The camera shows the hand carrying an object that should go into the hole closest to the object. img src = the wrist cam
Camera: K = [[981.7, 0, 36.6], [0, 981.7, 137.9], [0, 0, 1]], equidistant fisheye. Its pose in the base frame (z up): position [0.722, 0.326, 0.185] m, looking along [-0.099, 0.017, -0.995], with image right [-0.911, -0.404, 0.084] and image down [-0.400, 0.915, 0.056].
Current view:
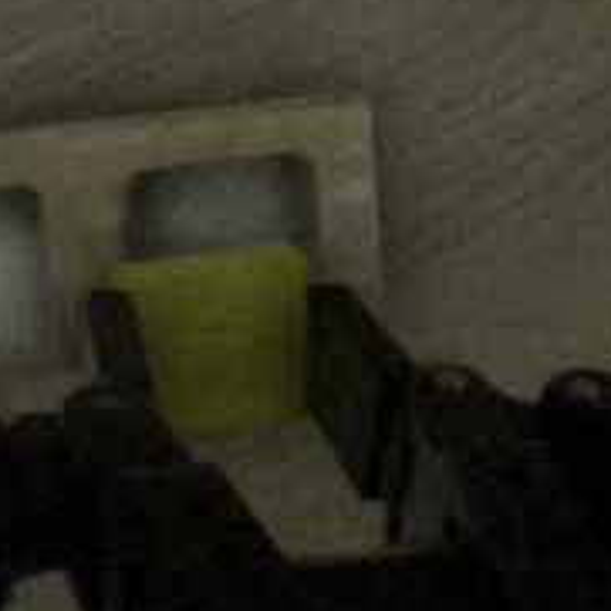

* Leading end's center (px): (208, 332)
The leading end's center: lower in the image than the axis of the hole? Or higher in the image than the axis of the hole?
Lower
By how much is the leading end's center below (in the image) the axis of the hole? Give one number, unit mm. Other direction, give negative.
12.5
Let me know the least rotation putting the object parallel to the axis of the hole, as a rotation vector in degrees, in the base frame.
[3, -1, 0]
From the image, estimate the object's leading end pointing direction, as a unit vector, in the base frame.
[-0.02, -0.06, -1.00]
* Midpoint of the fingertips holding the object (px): (213, 335)
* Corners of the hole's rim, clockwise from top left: (127, 170), (314, 148), (325, 337), (144, 365)
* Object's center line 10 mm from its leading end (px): (220, 349)
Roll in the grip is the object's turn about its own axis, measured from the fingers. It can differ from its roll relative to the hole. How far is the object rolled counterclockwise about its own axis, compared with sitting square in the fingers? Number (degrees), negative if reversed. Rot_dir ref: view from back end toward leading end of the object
6
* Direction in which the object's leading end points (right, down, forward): [-0.04, -0.10, 0.99]
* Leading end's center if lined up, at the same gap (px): (239, 262)
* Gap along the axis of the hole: 5.5 mm
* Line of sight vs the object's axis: 21°
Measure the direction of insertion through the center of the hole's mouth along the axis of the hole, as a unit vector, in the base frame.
[0.00, 0.00, -1.00]
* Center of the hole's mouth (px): (231, 257)
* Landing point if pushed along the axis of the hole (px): (201, 325)
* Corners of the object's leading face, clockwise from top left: (113, 264), (288, 241), (296, 395), (128, 420)
